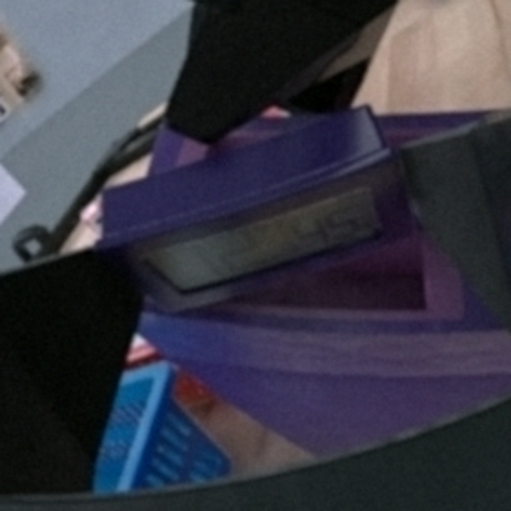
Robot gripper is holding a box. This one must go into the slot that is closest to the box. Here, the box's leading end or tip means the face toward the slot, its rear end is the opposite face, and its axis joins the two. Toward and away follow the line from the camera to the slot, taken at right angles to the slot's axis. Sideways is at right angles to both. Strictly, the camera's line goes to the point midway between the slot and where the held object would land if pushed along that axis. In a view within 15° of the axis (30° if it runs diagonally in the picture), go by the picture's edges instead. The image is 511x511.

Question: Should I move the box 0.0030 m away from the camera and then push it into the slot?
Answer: No. That move goes the wrong way. Swing the box's rear end 4° right, pivoting on its leading end. Turn it 20° clockwise, as seen from its rear end. Move the box 0.0030 m towards the camera. Then guide it straight in.
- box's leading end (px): (282, 251)
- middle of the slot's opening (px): (295, 272)
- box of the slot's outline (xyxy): [163, 231, 429, 310]
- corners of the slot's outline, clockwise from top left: (180, 231), (429, 239), (429, 310), (163, 295)
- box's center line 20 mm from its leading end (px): (254, 209)
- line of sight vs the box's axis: 29°
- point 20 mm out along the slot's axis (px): (277, 232)
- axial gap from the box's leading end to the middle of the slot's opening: 0.0062 m
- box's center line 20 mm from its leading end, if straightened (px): (262, 207)
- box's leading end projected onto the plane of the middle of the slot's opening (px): (287, 263)
